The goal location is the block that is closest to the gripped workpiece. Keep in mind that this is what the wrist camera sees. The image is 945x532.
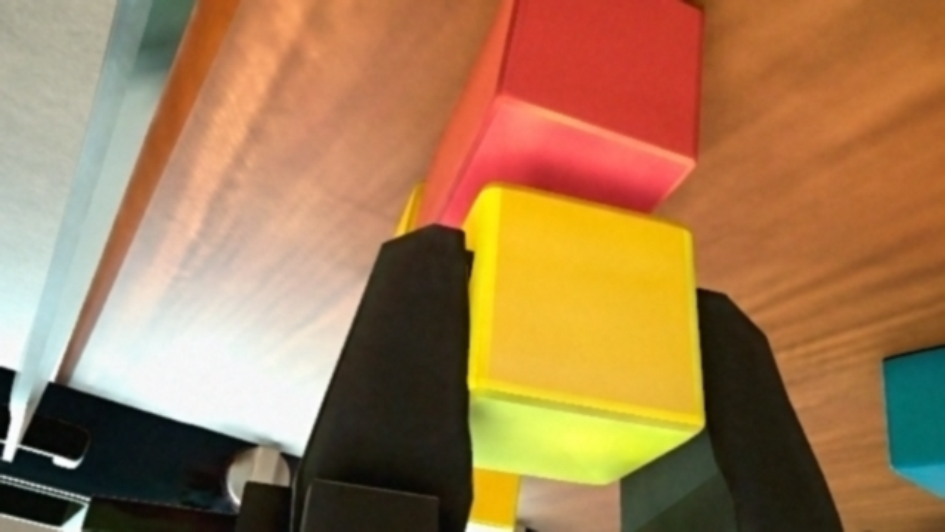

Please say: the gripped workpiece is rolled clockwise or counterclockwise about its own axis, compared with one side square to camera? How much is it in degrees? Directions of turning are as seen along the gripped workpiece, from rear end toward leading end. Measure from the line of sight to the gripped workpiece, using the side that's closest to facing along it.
Clockwise, 20°

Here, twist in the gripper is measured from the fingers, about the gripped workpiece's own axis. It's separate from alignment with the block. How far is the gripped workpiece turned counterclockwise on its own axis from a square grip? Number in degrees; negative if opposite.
1

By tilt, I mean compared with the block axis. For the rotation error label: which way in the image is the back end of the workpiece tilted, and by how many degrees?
Right, 6°

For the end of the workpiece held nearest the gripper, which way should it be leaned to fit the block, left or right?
left

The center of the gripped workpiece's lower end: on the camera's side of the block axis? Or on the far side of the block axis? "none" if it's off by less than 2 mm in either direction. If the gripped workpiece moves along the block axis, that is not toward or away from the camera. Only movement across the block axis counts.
Camera's side

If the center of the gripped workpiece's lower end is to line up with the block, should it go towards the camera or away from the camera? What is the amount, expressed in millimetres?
Away, 9.4 mm

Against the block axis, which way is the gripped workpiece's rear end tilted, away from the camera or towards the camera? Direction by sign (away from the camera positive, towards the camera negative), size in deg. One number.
-1

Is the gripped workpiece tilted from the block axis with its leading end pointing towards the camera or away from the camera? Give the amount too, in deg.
Away, 1°

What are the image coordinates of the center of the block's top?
(522, 239)

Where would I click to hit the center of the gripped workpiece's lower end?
(554, 251)

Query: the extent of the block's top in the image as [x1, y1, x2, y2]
[396, 92, 705, 331]

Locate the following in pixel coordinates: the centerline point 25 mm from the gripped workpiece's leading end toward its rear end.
(550, 415)

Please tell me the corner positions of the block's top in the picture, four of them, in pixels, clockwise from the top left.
(495, 92), (705, 164), (539, 331), (396, 290)

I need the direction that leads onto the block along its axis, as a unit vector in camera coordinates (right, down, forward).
[0.17, -0.86, 0.48]

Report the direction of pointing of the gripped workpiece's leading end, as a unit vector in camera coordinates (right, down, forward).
[0.07, -0.86, 0.50]

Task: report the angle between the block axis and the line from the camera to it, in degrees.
59°

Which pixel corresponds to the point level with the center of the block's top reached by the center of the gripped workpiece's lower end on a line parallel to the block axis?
(560, 211)

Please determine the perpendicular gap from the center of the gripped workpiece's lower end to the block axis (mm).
10.7 mm
